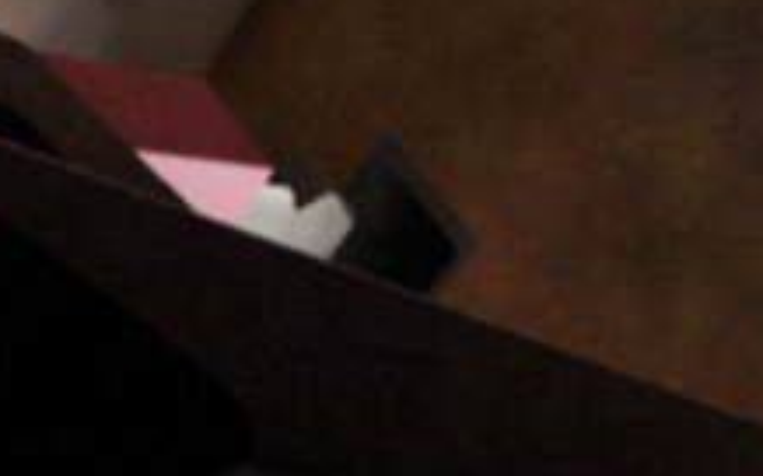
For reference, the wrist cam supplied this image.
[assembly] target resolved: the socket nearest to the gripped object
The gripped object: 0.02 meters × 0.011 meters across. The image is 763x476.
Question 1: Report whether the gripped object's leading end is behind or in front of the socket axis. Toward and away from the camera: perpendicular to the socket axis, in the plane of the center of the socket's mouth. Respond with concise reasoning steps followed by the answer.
Leading end at (318, 235), socket at (355, 286)
Gap along the axis ≈ 12.6 mm
Pushed straight in, it lands at (417, 247)
Its miss has a component of 59.9 px toward the viewer
Scale that way ≈ 8.49 px/mm
Offset = 59.9 / 8.49 = 7.1 mm
=> In front
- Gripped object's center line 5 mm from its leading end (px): (276, 230)
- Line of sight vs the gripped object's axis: 43 deg
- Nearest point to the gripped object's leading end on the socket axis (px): (256, 276)
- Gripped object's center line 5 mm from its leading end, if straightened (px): (276, 229)
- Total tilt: 1 deg
